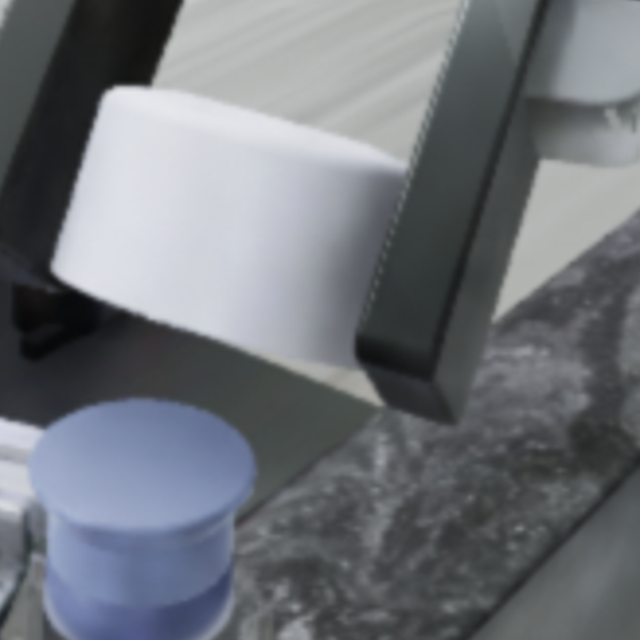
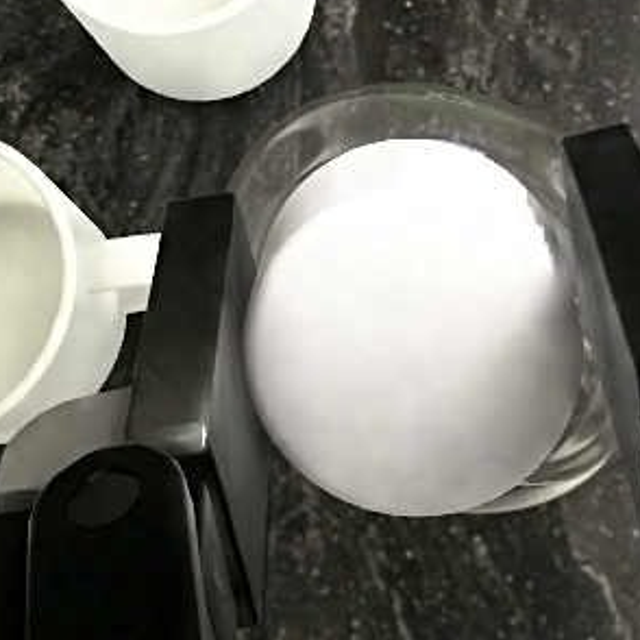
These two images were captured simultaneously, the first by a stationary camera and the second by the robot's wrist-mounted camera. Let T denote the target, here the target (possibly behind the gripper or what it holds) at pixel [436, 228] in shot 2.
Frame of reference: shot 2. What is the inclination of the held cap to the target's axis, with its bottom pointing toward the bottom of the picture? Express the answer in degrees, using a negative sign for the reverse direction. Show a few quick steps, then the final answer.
Bottom at [412, 289]
10 mm back along its center line: [411, 326]
If it were straight, that would be at [413, 277]
The difference has a component of 48.2 px toward the bottom of the picture
At about 10.66 px/mm, that's 48.2 / 10.66 = 4.5 mm
Its rear end leans asin(4.5 / 10) = 27° that way, so its bottom points toward the top of the picture
Final answer: -27
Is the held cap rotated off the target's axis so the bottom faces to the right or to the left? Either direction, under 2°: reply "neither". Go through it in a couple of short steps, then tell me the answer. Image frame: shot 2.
Bottom at [412, 289]
10 mm back along its center line: [411, 326]
If it were straight, that would be at [413, 277]
The difference has a component of 2.5 px to the left
At about 10.35 px/mm, that's 2.5 / 10.35 = 0.2 mm
Its rear end leans asin(0.2 / 10) = 1° that way, so its bottom points to the right
Final answer: neither
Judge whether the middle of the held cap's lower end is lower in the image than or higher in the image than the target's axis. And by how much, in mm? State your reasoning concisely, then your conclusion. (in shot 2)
Bottom at [412, 289], target at [436, 228]
Gap along the axis ≈ 11.6 mm
Pushed straight on, it lands at [411, 301]
Its miss has a component of 72.7 px toward the bottom of the picture
Scale that way ≈ 9.1 px/mm
Offset = 72.7 / 9.1 = 8.0 mm
Final answer: lower, 8.0 mm
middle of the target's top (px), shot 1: [142, 458]
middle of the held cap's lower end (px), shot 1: [219, 317]
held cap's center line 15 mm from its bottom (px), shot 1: [263, 158]
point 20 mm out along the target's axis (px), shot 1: [144, 261]
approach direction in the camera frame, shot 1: [-0.02, 0.94, 0.33]
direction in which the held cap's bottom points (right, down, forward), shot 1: [-0.27, 0.96, -0.06]
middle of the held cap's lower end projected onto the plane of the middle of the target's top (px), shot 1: [216, 427]
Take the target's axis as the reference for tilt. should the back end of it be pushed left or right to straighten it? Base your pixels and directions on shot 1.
left
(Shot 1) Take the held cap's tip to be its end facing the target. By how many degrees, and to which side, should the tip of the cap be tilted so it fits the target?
15° to the right
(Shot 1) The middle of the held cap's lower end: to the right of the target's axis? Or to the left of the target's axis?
right
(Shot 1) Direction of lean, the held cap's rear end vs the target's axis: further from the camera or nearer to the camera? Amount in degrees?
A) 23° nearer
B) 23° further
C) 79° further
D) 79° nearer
B
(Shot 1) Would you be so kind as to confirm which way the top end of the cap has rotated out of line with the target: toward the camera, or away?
Away
